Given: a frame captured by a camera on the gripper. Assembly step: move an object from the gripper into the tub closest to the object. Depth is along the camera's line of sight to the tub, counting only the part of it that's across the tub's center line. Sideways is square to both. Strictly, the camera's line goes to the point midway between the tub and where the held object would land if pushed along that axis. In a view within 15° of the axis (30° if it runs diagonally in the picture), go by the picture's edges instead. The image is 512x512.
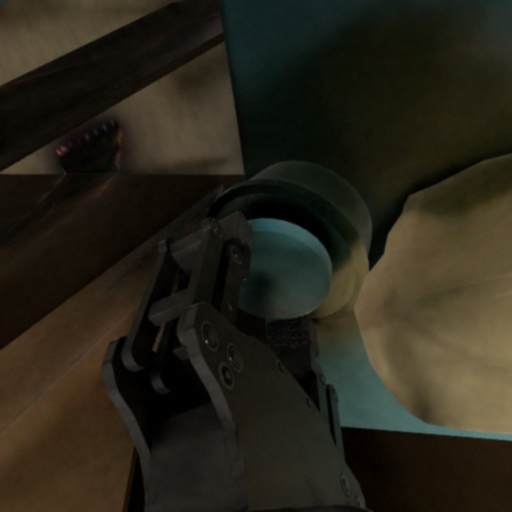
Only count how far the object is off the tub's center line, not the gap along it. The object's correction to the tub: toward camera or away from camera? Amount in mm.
Away from camera, 11.1 mm.
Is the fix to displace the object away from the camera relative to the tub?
Yes
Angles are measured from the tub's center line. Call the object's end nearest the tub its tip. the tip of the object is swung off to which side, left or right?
left
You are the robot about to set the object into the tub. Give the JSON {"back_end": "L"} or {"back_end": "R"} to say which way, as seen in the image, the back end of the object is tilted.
{"back_end": "R"}
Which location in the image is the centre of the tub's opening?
(280, 260)
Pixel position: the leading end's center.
(273, 261)
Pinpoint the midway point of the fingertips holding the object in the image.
(260, 276)
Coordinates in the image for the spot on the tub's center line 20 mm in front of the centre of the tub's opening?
(259, 292)
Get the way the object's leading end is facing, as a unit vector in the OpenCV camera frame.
[0.20, -0.65, 0.73]
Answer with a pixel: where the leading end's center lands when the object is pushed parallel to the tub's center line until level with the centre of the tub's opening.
(287, 241)
